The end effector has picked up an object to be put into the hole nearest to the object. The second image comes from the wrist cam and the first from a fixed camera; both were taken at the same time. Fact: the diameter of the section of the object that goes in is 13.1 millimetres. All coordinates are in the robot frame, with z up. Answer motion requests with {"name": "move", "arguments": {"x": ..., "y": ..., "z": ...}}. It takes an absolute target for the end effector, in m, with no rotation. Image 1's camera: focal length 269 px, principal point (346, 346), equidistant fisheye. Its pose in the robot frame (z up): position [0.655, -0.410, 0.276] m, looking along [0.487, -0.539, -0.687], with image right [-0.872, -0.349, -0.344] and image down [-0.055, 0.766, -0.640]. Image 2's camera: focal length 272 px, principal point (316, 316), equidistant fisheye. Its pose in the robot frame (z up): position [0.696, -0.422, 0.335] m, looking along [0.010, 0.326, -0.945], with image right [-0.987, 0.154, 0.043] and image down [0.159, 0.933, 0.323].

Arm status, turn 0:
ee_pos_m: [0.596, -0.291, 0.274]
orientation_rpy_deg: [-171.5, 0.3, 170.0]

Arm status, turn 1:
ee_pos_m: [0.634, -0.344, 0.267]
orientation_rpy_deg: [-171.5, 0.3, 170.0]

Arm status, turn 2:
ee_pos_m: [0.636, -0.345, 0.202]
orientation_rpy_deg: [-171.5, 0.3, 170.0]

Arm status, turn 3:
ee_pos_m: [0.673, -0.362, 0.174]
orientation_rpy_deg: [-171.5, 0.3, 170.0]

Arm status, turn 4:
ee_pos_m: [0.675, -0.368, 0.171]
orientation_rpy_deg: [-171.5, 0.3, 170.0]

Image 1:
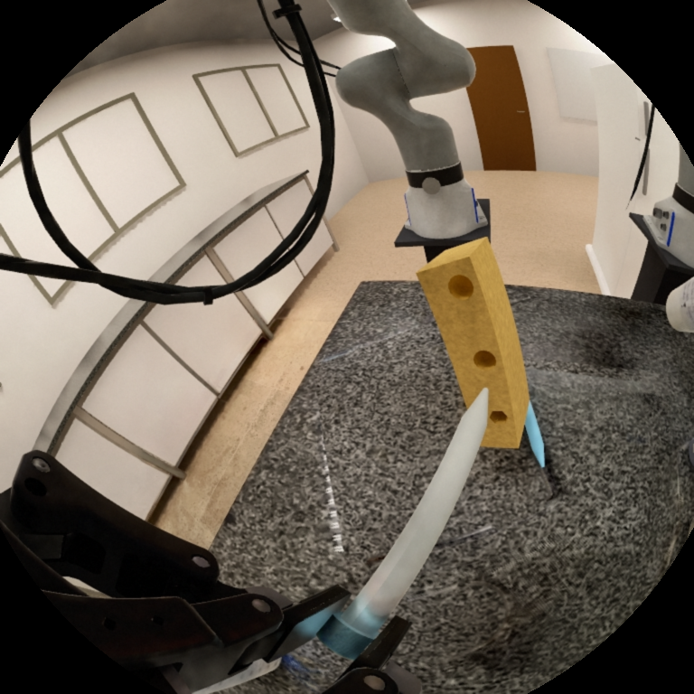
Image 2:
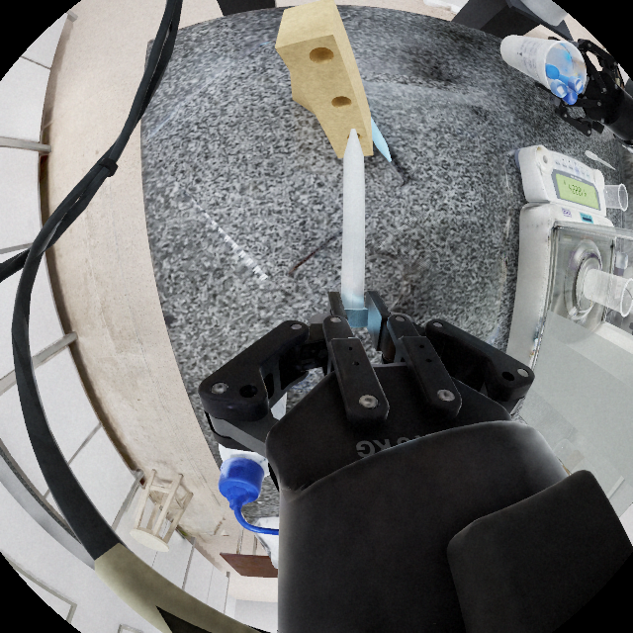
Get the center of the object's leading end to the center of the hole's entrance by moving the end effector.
{"name": "move", "arguments": {"x": 0.677, "y": -0.396, "z": 0.159}}
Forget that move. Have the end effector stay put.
{"name": "move", "arguments": {"x": 0.675, "y": -0.368, "z": 0.171}}
